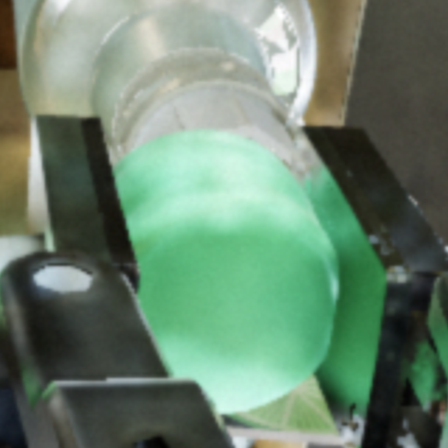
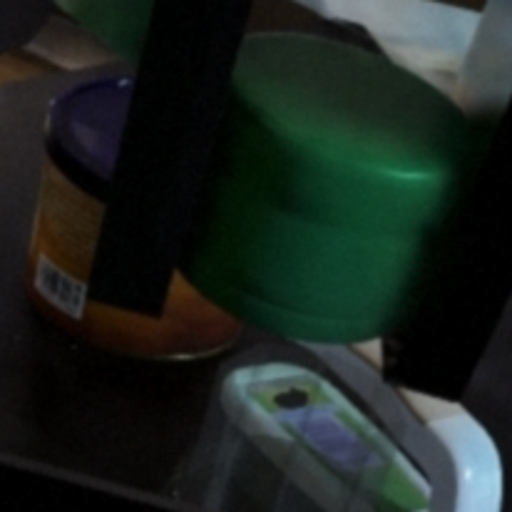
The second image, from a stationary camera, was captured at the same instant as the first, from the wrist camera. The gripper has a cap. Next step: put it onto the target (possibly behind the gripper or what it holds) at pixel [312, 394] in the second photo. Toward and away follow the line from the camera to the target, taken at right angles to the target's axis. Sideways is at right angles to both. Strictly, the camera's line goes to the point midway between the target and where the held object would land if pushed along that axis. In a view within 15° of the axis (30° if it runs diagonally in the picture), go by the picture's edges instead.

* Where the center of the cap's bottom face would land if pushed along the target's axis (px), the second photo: (256, 374)
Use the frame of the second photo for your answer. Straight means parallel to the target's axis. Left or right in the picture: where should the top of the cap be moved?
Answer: Left
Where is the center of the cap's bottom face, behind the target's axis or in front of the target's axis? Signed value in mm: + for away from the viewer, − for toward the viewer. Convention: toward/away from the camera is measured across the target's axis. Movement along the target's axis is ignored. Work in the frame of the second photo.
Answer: 0
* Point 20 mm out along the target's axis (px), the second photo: (370, 219)
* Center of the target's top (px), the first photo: (229, 204)
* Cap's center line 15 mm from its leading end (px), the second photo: (337, 130)
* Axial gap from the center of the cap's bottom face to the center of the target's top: 13 mm
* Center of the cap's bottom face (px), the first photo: (193, 231)
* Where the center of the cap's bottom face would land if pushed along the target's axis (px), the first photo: (179, 193)
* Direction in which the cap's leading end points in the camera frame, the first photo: [-0.02, -0.42, 0.91]
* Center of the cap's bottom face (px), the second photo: (287, 266)
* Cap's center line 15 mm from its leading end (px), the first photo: (217, 297)
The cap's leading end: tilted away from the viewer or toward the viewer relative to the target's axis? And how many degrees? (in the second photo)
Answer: Away, 5 degrees
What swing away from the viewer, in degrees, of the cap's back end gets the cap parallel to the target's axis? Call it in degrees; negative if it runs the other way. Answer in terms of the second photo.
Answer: 5
